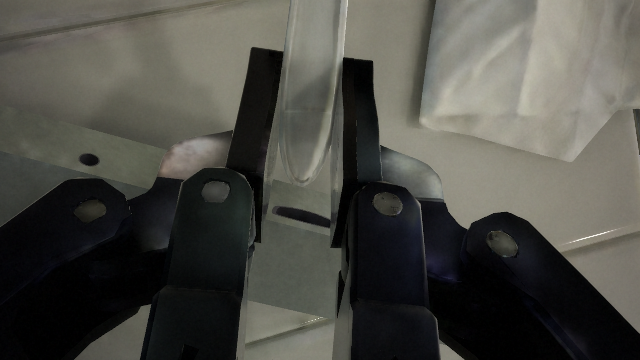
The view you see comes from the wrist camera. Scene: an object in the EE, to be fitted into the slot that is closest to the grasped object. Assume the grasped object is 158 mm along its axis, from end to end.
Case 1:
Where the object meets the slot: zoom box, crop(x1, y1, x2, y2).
crop(150, 0, 480, 330)
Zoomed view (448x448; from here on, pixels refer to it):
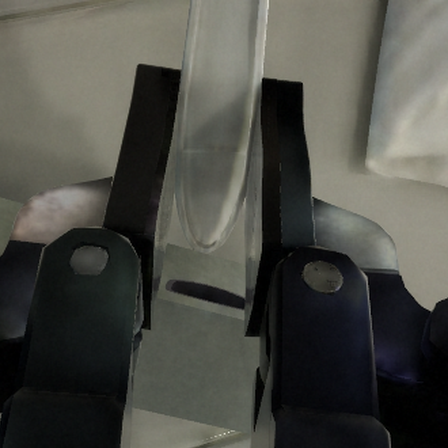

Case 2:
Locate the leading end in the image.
(204, 250)

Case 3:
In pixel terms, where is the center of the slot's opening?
(209, 293)

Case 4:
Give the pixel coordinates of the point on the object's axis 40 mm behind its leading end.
(225, 54)

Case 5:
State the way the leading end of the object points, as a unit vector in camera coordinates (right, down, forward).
[-0.10, 0.75, 0.65]

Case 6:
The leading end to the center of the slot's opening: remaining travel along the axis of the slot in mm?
8.1 mm

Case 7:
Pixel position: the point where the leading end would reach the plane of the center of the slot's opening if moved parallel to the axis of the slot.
(190, 281)

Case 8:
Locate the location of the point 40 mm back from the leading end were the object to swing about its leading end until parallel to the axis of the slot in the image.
(287, 64)

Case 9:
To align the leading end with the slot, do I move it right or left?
Right

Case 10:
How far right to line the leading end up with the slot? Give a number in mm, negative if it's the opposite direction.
4.2

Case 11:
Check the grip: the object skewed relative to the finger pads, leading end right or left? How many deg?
0 degrees

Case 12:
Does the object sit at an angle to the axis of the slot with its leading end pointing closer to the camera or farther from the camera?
Farther

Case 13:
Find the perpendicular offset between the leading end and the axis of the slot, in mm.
4.3 mm
